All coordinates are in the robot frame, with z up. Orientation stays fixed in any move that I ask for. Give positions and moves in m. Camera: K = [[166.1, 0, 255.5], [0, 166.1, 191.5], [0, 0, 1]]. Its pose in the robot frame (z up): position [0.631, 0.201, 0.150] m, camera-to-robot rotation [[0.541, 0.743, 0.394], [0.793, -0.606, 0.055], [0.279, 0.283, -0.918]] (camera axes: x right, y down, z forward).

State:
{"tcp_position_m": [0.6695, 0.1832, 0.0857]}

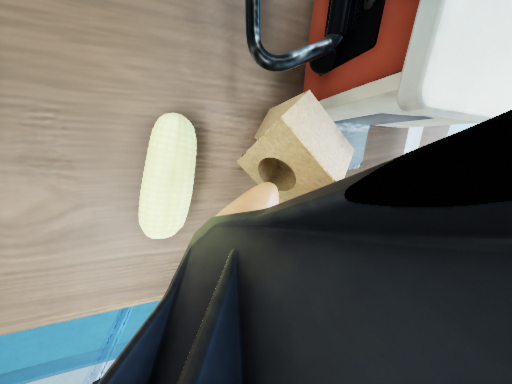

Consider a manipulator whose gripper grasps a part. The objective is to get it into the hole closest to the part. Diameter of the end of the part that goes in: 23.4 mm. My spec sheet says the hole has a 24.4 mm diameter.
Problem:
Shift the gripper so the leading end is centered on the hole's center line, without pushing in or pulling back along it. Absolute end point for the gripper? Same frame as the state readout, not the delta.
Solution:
[0.6712, 0.1804, 0.0813]
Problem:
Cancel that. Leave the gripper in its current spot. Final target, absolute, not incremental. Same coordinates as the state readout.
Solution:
[0.6695, 0.1832, 0.0857]
